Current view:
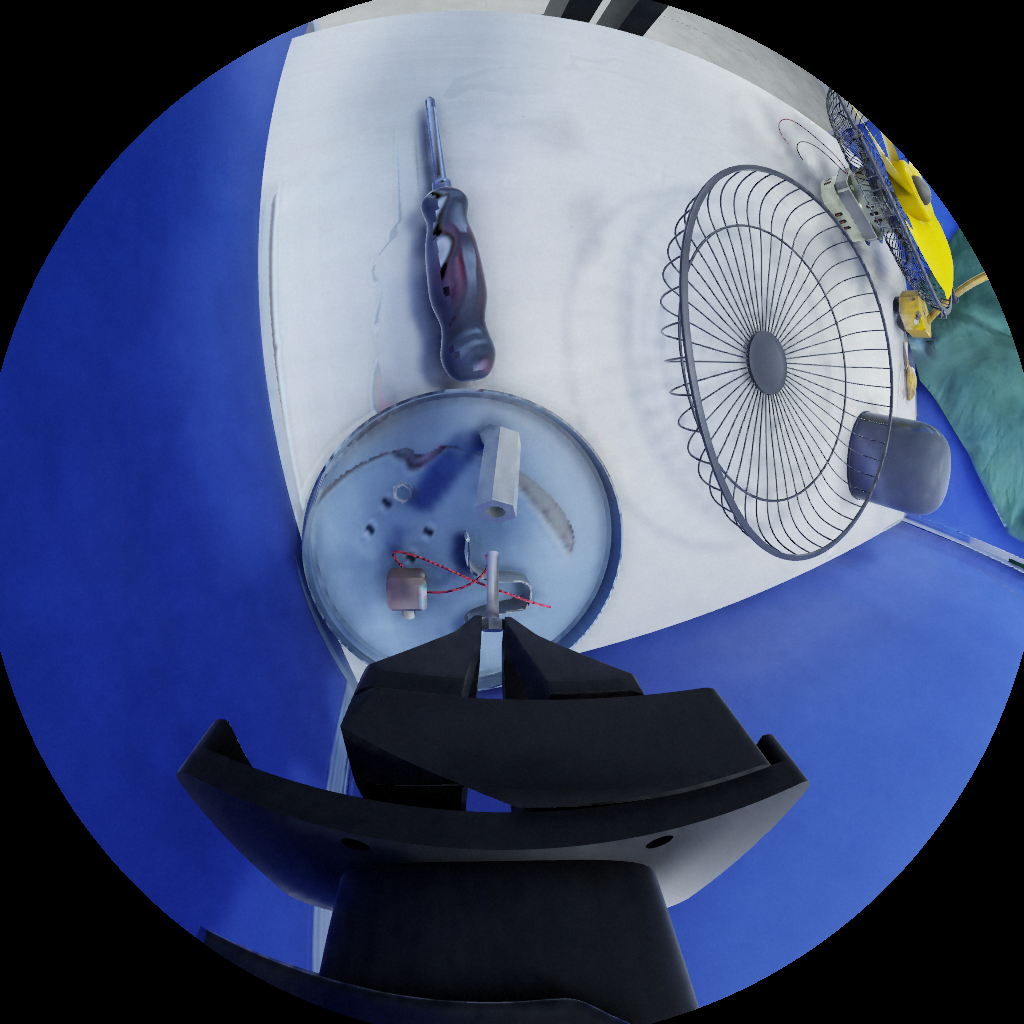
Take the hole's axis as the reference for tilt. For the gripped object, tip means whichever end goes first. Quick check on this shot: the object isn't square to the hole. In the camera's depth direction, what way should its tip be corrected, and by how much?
Away from the camera, 7°
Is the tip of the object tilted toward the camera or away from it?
toward
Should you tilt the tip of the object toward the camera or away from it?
away
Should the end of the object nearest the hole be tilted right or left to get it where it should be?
right
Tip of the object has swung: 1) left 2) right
1
